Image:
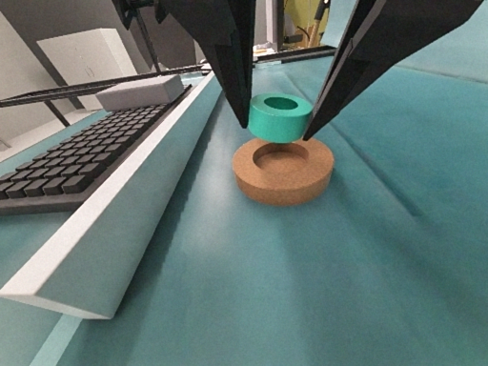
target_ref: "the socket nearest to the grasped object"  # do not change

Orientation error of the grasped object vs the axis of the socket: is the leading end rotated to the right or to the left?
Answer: left

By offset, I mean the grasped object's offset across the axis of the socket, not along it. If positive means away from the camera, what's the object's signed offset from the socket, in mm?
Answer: +5.5 mm

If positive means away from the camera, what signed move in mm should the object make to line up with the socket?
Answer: -5.5 mm

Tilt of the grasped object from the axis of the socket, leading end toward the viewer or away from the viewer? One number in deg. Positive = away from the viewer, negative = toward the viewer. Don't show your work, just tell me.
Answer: 2
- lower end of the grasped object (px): (275, 128)
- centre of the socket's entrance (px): (280, 155)
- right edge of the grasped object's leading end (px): (303, 131)
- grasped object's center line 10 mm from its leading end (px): (278, 115)
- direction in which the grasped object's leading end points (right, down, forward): [-0.06, 0.70, 0.71]
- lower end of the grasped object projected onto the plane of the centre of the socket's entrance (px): (275, 151)
